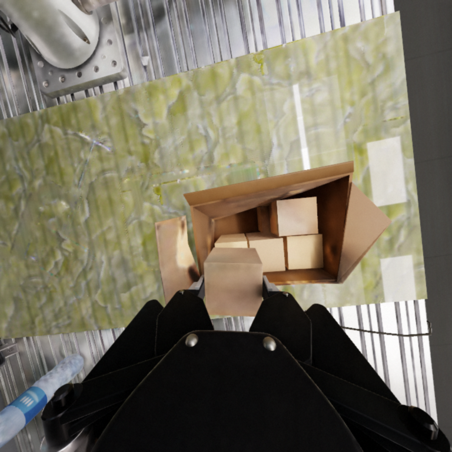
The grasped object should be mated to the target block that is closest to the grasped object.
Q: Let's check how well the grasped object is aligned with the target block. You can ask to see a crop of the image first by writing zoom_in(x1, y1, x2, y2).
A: zoom_in(190, 220, 290, 320)
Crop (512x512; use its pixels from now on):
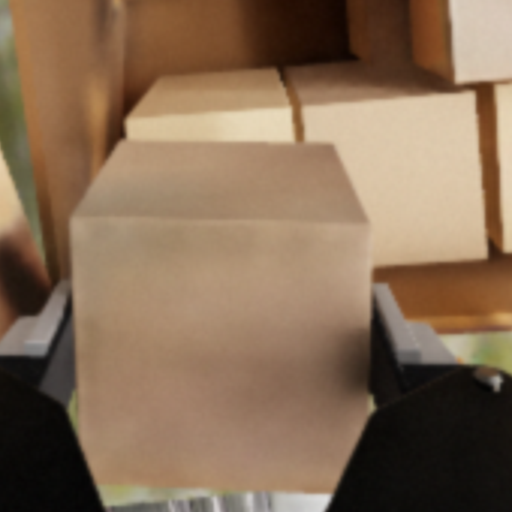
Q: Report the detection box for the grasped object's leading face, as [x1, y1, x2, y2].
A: [119, 138, 337, 340]
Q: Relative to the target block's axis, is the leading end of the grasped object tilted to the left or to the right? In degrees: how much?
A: left, 1 degree
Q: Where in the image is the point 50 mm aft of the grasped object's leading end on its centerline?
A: (226, 345)
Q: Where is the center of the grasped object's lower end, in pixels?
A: (227, 241)
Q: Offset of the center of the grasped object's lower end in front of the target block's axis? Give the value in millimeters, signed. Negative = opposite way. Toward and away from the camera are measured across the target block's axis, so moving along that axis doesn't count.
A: +2.3
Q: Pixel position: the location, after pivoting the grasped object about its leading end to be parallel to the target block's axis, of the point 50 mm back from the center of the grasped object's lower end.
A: (222, 329)
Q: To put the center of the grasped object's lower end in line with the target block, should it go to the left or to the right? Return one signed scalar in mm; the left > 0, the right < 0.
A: +5.2
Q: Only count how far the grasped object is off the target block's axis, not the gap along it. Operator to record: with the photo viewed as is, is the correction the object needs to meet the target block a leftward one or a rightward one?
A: Leftward
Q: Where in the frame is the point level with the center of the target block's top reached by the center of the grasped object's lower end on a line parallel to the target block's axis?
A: (230, 191)
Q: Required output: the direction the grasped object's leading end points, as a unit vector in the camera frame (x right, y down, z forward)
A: [0.06, -0.14, 0.99]
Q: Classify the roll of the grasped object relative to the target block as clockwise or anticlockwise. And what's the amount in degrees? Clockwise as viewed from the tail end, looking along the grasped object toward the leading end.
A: clockwise, 4 degrees
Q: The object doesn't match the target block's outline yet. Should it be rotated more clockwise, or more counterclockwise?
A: It should be rotated more counterclockwise.
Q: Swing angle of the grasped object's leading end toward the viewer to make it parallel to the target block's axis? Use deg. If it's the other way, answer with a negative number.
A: -4
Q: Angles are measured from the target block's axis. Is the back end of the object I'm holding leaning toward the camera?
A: No.
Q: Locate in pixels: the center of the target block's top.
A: (213, 196)
